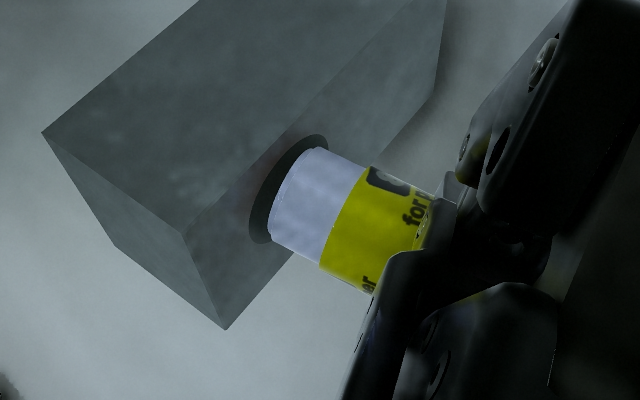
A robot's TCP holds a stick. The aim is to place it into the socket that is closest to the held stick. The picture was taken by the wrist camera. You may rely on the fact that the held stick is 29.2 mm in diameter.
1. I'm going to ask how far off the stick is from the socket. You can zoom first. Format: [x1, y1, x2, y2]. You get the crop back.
[140, 10, 450, 320]
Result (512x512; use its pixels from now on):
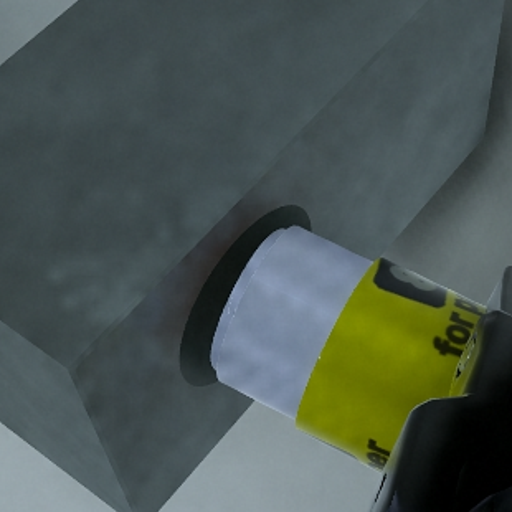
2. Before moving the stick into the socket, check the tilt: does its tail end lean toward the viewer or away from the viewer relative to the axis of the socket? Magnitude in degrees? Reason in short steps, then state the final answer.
If it were straight, the stick would be seen about 67° from end-on
It's seen about 77° from end-on
Its tail end leans 77 - 67 = 10° away from the viewer, so its leading end points toward the viewer
Final answer: 10 degrees away
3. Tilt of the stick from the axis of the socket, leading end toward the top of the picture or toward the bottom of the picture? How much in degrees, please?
6 degrees down
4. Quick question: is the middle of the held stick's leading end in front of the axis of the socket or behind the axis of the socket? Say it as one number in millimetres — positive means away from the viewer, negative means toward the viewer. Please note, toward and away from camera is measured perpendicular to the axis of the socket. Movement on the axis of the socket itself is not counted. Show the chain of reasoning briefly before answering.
Leading end at (247, 298), socket at (248, 297)
Gap along the axis ≈ 4.1 mm
Pushed straight in, it lands at (227, 285)
Its miss has a component of 24.5 px toward the viewer
Scale that way ≈ 2.52 px/mm
Offset = 24.5 / 2.52 = 9.7 mm
Final answer: -9.7
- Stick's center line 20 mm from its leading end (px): (363, 355)
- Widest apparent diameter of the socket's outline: 208 px
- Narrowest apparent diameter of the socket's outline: 82 px
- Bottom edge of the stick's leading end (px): (212, 368)
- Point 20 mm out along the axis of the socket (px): (346, 360)
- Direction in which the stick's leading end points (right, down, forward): [-0.88, -0.44, 0.17]
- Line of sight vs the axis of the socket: 67 degrees
